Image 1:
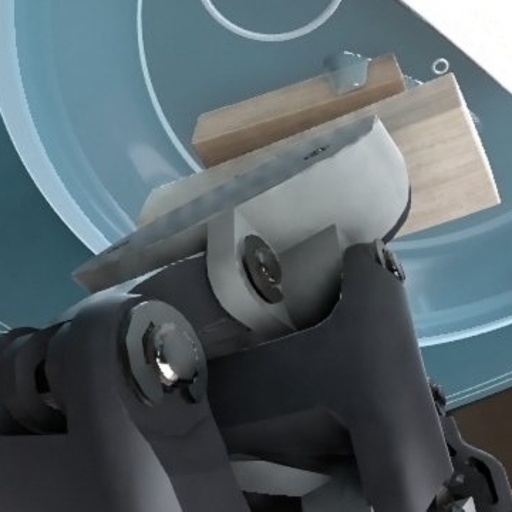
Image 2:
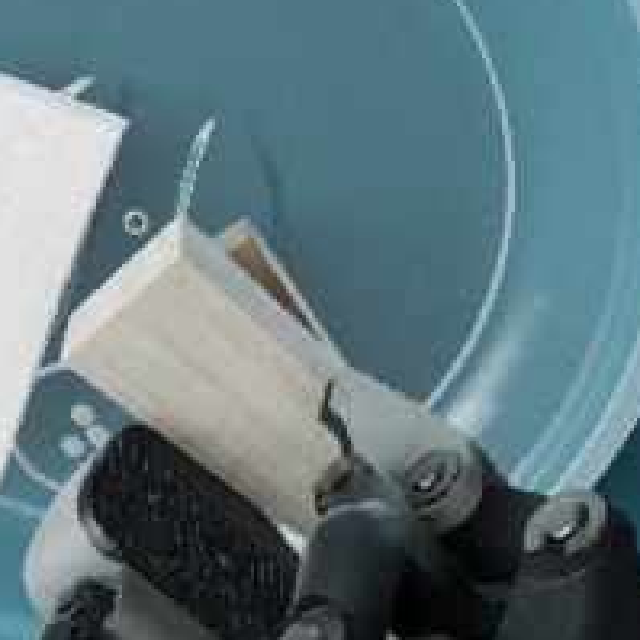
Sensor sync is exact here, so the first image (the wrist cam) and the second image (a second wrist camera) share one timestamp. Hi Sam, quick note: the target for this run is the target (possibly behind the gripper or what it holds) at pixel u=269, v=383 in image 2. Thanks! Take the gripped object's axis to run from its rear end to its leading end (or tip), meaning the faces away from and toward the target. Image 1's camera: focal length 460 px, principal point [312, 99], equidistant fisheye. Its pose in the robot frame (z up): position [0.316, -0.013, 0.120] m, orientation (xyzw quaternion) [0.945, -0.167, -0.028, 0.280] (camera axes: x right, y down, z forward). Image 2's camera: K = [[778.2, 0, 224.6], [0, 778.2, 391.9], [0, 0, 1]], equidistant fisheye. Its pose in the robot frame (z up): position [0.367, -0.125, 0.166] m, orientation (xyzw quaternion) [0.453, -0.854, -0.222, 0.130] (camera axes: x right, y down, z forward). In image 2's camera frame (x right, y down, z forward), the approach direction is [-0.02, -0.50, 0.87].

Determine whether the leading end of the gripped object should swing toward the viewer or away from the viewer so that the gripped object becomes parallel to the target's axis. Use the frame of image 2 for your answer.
away

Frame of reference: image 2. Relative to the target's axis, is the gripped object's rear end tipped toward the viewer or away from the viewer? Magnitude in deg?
9° away
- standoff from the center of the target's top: 8 mm
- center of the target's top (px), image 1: [310, 153]
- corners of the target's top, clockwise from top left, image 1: [188, 143], [404, 75], [426, 159], [234, 214]
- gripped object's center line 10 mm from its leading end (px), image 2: [291, 436]
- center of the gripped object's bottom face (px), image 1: [308, 181]
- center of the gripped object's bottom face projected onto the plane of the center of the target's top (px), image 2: [282, 383]
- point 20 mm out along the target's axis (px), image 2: [276, 434]

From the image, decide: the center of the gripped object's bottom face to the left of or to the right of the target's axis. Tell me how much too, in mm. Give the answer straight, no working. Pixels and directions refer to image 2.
3 mm right
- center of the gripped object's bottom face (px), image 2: [286, 404]

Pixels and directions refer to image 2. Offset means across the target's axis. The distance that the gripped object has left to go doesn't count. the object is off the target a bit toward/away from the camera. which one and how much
away, 1 mm

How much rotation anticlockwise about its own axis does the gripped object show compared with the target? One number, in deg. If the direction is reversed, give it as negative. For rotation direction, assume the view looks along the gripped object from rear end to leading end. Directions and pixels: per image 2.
10
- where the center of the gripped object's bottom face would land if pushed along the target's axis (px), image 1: [307, 161]
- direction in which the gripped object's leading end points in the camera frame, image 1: [0.11, -0.52, 0.85]
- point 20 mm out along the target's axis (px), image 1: [313, 205]
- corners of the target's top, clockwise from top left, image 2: [128, 312], [250, 233], [393, 446], [283, 506]

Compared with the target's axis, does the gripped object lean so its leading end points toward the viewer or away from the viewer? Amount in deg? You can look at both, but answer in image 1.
1° away

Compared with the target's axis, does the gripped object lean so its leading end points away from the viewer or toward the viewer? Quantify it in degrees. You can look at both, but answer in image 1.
1° away
